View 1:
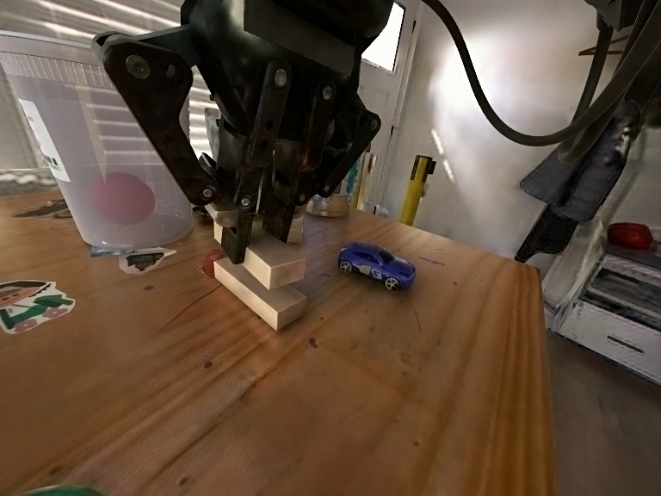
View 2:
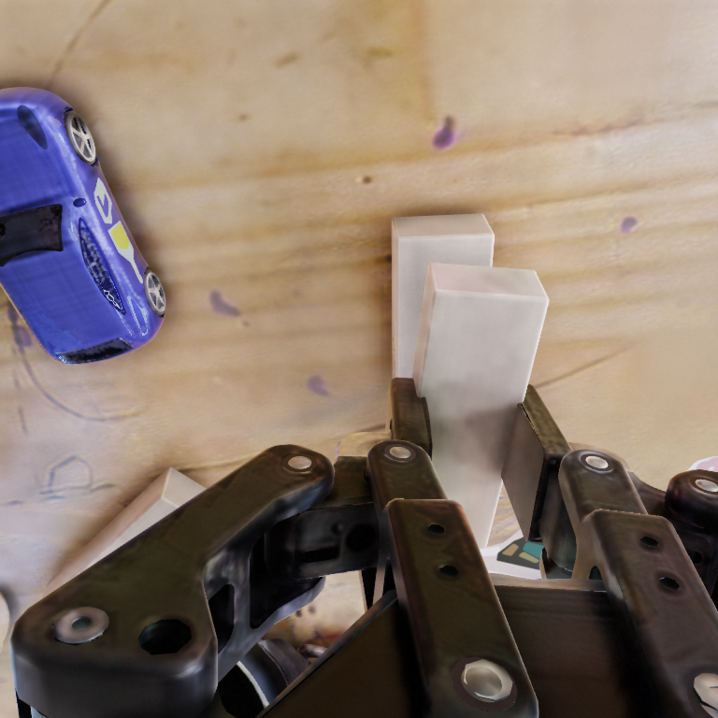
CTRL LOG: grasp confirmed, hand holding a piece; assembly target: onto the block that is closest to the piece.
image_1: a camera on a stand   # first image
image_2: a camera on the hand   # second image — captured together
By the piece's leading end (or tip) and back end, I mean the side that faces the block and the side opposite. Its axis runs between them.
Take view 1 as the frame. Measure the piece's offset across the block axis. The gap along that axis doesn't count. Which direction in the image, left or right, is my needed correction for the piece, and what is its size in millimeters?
Right, 1.3 mm

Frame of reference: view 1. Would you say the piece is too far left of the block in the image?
Yes

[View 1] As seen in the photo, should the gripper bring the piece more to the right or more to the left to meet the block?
It should bring it more to the right.

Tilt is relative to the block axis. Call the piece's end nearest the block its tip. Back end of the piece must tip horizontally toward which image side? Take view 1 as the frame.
Left

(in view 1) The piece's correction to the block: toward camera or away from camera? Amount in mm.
Away from camera, 1.1 mm.

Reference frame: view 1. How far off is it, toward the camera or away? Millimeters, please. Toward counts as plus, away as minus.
+1.1 mm

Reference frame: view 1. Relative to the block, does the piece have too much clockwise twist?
Yes.
